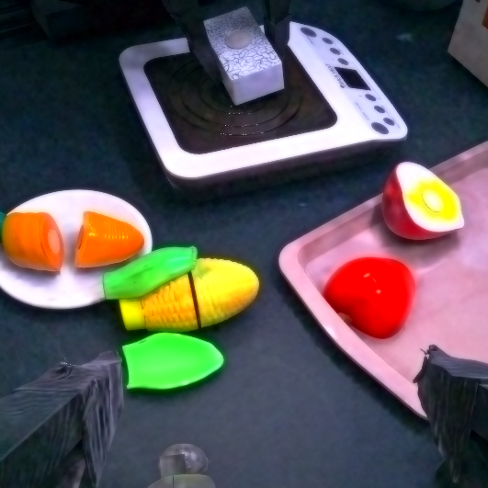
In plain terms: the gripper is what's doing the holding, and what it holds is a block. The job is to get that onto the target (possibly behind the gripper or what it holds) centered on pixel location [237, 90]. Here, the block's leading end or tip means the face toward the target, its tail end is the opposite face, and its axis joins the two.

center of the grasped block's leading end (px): (243, 67)
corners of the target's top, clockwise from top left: (111, 48), (290, 19), (377, 138), (170, 182)
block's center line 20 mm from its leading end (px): (239, 42)
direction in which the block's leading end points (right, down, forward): [0.13, 0.49, 0.86]
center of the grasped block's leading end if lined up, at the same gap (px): (237, 83)
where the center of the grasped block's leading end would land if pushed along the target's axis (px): (242, 75)
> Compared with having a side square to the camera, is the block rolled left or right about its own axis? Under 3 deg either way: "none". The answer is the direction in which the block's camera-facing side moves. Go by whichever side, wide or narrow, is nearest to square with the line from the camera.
right
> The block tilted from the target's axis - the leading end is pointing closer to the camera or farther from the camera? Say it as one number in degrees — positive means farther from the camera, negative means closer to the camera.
5
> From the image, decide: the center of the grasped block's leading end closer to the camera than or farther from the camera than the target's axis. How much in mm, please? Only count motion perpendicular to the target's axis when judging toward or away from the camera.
farther, 19 mm
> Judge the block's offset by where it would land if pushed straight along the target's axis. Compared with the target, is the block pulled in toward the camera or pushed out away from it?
Pushed out
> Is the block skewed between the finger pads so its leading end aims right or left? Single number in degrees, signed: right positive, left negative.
0
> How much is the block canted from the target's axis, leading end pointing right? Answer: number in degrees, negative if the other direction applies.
10
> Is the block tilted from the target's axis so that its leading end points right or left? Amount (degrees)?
right, 10 deg
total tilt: 11 deg
